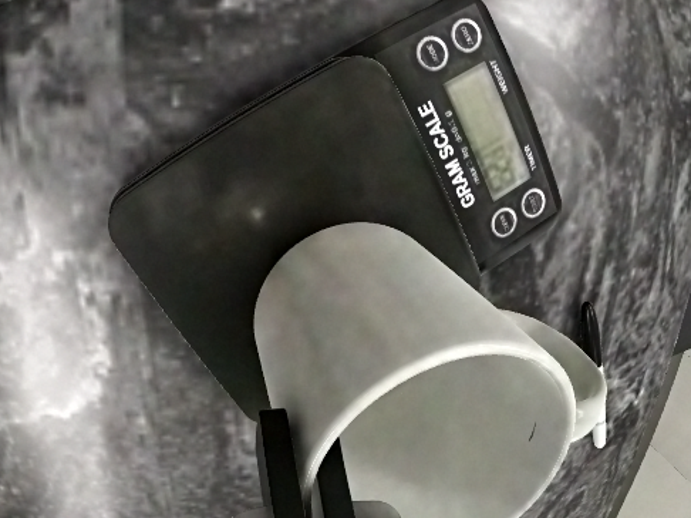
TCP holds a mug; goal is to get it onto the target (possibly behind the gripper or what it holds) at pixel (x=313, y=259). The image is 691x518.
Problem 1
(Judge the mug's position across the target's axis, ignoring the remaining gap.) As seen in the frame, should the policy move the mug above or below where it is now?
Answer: Above

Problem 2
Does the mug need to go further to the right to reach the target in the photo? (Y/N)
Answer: N

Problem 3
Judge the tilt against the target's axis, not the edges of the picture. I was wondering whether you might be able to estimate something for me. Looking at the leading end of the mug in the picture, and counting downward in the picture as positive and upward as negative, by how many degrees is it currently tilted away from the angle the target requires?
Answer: -2°
